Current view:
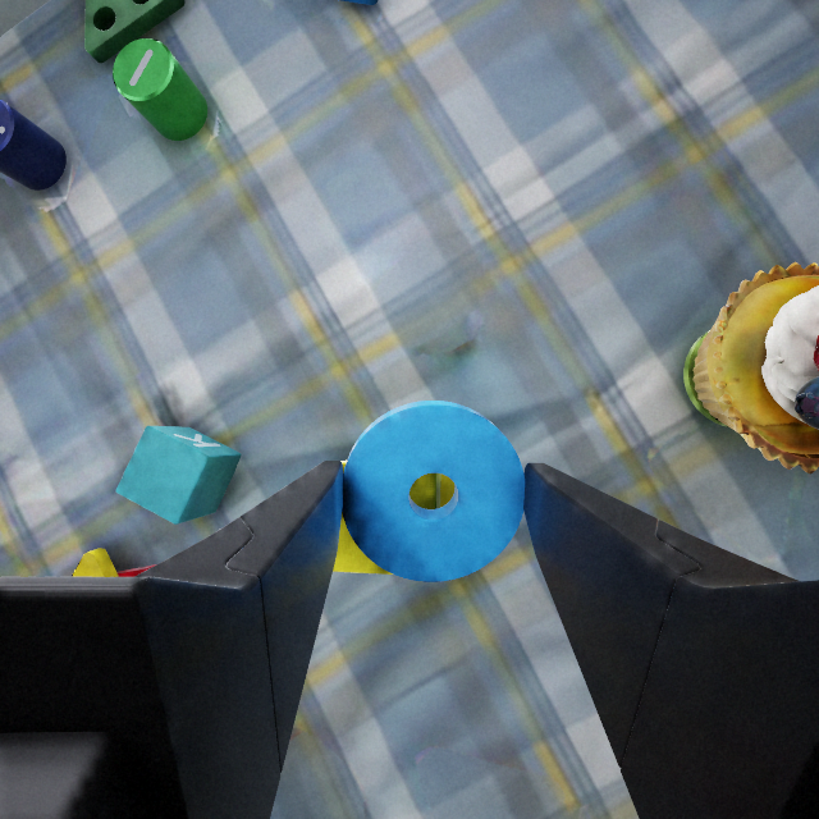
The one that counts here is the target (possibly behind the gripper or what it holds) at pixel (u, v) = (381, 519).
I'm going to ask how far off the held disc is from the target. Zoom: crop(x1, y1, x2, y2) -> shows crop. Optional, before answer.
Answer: crop(290, 330, 650, 690)
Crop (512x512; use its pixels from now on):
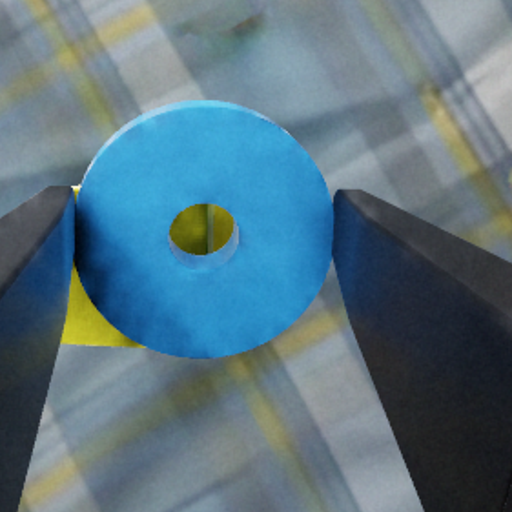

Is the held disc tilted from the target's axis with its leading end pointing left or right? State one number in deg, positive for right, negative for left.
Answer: -8

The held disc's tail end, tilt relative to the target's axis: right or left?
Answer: Right

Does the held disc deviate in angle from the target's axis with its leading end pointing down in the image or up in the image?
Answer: Up

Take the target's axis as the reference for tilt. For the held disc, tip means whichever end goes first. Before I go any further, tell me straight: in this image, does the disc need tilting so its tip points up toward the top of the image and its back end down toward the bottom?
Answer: No

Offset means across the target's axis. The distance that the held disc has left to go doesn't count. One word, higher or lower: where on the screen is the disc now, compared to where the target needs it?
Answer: higher

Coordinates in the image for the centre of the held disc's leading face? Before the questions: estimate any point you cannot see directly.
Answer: x=200, y=222

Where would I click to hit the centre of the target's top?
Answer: x=129, y=269

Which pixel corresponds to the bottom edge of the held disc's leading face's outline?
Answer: x=198, y=337

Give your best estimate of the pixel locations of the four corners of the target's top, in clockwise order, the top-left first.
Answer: x=55, y=187, x=210, y=193, x=206, y=354, x=48, y=343

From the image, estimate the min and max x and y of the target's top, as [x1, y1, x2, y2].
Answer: [48, 187, 210, 354]

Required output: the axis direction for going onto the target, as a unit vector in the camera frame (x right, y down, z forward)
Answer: [0.11, 0.06, 0.99]

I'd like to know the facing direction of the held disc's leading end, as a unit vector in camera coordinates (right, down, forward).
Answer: [-0.03, -0.18, 0.98]

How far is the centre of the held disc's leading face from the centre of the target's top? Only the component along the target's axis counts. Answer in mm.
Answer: Can't tell exactly from nearly end-on: about 6 to 20 mm. A look from the side would help.

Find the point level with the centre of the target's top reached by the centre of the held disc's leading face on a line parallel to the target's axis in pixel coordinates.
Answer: x=203, y=217
